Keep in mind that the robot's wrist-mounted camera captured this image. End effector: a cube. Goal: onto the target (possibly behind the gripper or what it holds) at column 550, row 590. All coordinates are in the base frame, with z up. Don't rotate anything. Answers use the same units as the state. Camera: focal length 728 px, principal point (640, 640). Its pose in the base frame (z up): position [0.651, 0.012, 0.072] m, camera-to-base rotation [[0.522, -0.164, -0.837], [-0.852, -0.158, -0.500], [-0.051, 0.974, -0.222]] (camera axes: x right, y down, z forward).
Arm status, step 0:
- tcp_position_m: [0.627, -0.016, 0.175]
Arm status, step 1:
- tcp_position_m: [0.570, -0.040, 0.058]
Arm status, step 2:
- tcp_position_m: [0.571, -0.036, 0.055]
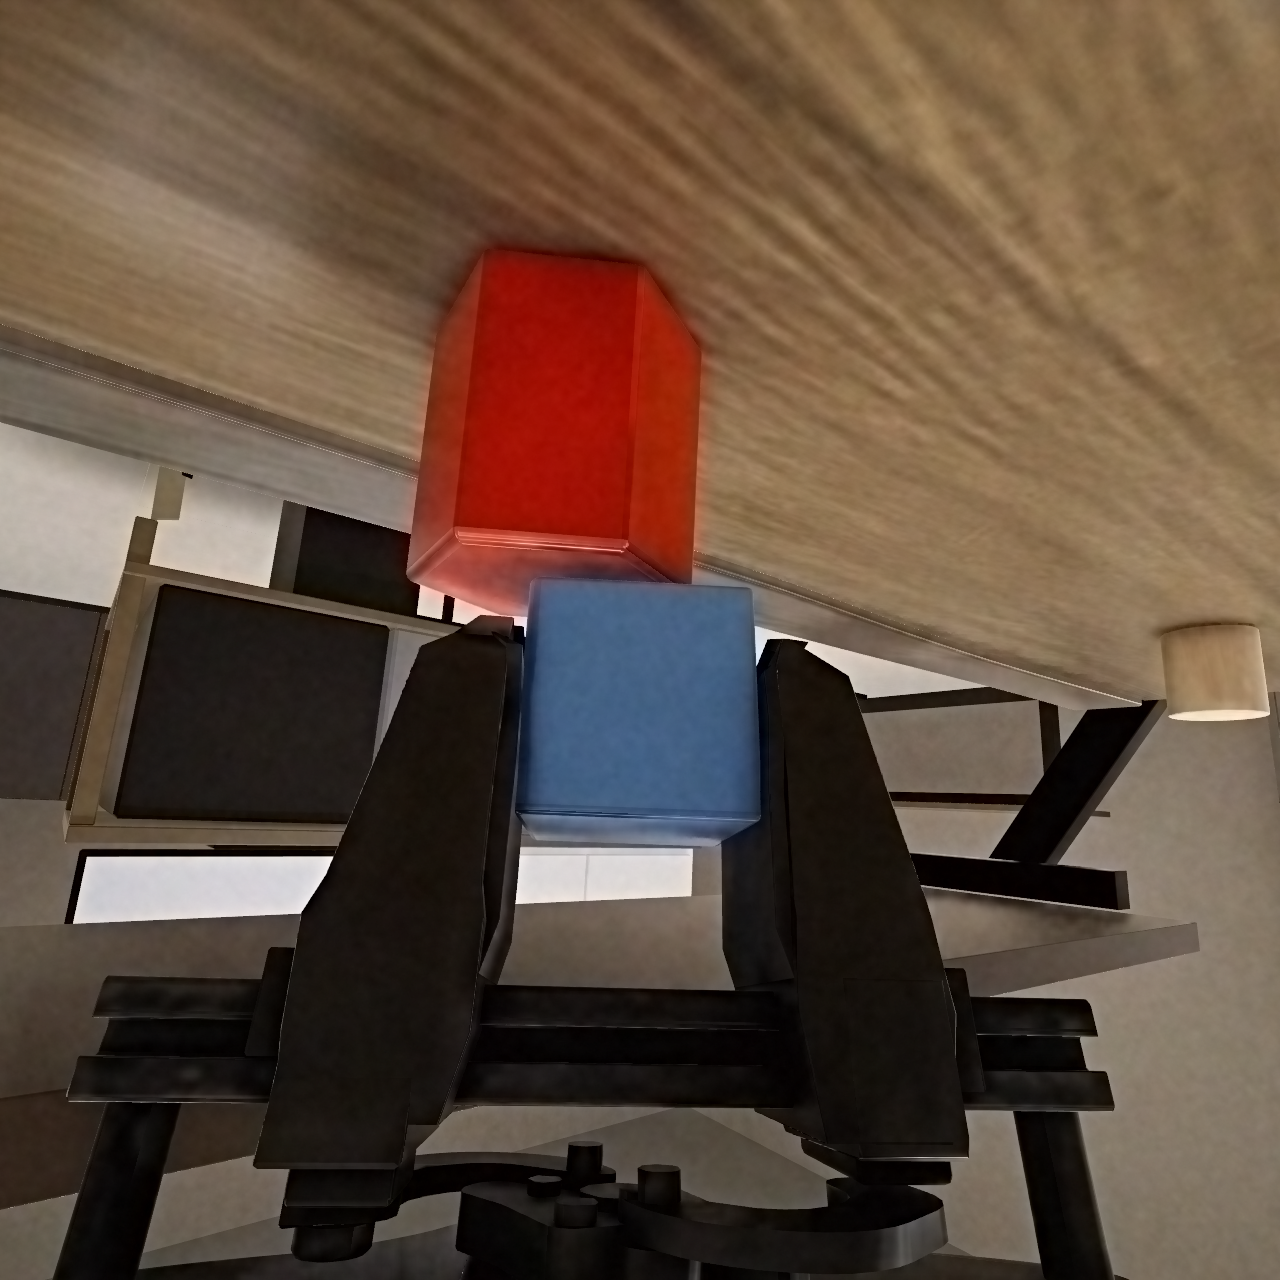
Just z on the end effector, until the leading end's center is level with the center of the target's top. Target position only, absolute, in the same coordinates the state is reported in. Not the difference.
[0.571, -0.036, 0.050]

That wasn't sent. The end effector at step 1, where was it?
[0.570, -0.040, 0.058]

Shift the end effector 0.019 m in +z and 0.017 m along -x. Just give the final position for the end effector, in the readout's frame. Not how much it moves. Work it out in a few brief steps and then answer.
Now at [0.571, -0.036, 0.055]
Move by [-0.017, 0.000, 0.019]
x: 0.571 - 0.017 = 0.554
y: -0.036 + 0.000 = -0.036
z: 0.055 + 0.019 = 0.074
Final answer: [0.554, -0.036, 0.074]
